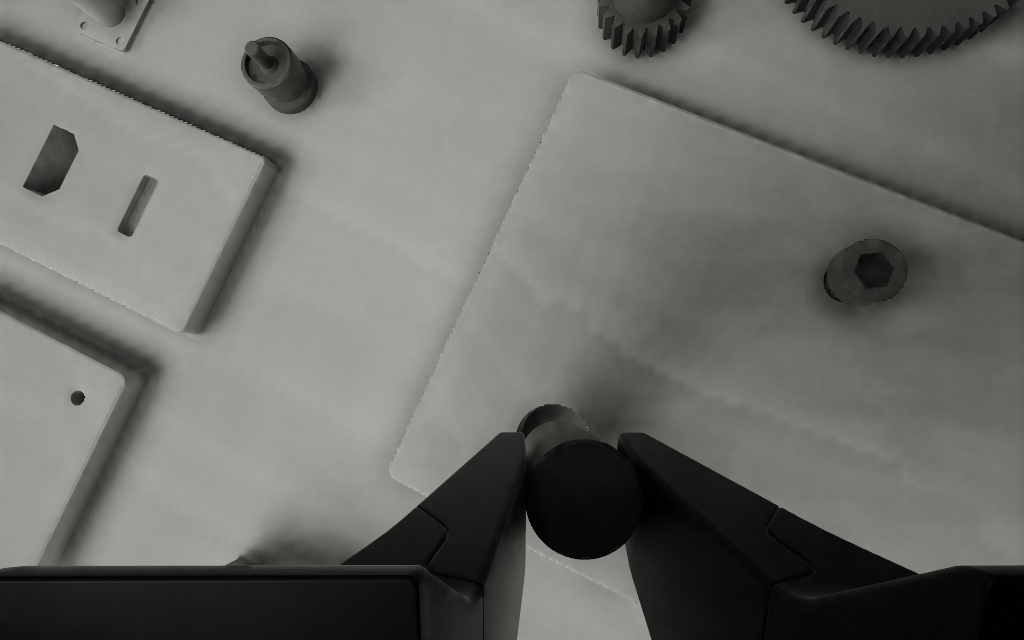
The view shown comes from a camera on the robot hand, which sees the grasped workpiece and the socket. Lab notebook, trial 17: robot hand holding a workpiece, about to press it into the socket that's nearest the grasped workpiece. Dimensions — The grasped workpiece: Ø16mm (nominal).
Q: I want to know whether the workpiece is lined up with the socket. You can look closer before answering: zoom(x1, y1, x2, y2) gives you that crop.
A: zoom(460, 370, 630, 540)
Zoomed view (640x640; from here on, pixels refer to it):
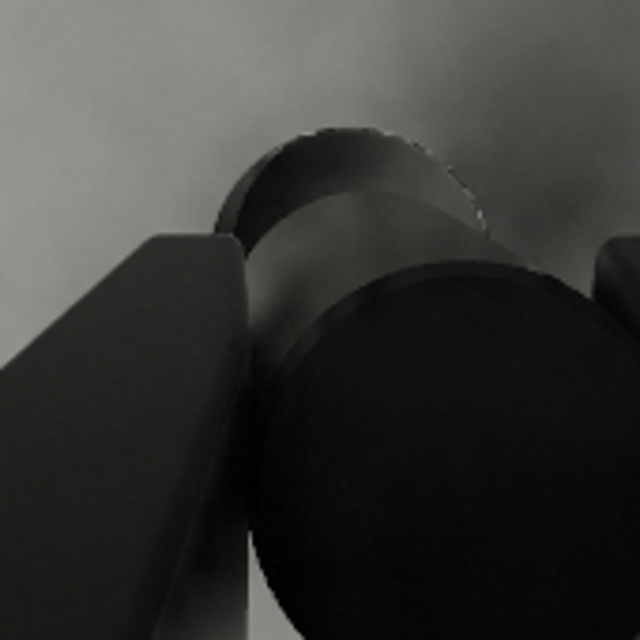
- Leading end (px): (368, 335)
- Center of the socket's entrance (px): (349, 270)
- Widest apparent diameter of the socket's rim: 287 px
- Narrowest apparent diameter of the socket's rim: 278 px
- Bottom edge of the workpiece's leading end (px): (369, 482)
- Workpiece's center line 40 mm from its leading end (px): (443, 447)
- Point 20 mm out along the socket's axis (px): (329, 303)
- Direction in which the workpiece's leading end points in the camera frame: [0.00, 0.10, 1.00]

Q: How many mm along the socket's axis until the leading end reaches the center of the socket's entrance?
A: Hard to tell when looking along the axis: probably 0 to 14 mm. A side view would settle it.
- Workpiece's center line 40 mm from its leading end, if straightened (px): (321, 447)
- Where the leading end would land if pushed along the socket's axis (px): (376, 316)

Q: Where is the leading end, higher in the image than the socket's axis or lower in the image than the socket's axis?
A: Lower

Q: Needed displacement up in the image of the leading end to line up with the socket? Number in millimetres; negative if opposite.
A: 2.7

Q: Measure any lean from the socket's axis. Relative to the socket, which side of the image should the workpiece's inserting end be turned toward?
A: Right

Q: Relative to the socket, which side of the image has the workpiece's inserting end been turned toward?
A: Left
